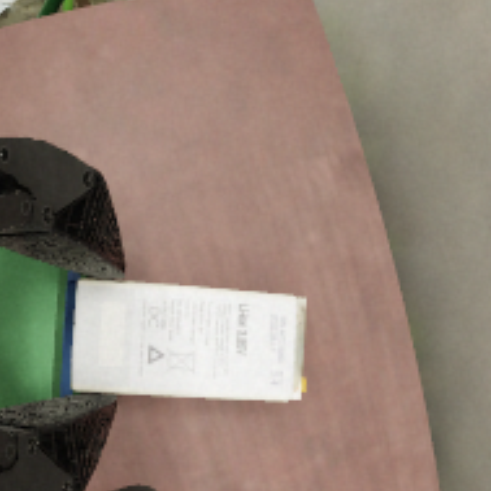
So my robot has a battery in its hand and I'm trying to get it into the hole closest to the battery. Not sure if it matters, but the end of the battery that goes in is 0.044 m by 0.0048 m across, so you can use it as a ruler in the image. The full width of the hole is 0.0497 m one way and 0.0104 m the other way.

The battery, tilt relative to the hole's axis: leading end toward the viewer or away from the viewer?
Toward

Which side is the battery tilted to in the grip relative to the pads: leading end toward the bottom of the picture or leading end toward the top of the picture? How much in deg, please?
0°

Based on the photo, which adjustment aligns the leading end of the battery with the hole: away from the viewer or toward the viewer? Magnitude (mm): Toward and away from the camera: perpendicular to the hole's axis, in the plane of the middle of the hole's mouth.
Hard to tell from this view: probably between 2.0 mm toward and 9.0 mm away. A closer look or another angle would help.

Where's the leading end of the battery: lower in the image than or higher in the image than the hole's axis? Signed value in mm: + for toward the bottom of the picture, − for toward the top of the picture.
-2.9

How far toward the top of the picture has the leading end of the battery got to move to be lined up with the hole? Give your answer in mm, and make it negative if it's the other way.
-2.9

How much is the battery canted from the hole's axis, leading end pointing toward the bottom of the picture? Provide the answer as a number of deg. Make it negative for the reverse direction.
1

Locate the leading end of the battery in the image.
(73, 334)

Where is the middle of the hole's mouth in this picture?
(69, 341)

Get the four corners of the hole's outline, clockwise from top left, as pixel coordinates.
(68, 279), (78, 281), (71, 400), (60, 403)

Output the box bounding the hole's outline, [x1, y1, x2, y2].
[60, 279, 78, 403]

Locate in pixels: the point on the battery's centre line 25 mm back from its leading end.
(136, 338)

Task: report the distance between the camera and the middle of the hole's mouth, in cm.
21.8 cm

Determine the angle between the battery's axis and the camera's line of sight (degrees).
84

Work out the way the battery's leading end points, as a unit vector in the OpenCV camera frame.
[-0.97, -0.06, -0.25]

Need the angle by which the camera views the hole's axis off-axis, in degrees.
65

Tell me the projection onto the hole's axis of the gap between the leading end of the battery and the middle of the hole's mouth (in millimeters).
5.0

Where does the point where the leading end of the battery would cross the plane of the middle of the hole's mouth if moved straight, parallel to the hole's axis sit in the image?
(61, 333)

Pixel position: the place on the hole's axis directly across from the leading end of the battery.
(80, 342)
